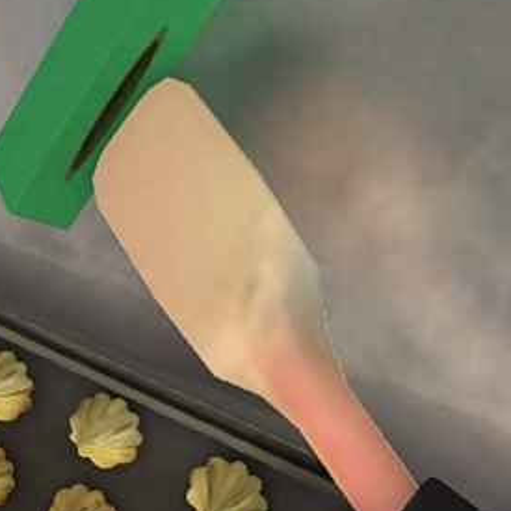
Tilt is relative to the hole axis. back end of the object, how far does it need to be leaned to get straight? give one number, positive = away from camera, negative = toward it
-11°
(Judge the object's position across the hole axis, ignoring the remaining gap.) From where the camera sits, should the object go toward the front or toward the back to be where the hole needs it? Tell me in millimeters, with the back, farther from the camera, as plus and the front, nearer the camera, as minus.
-4.0 mm
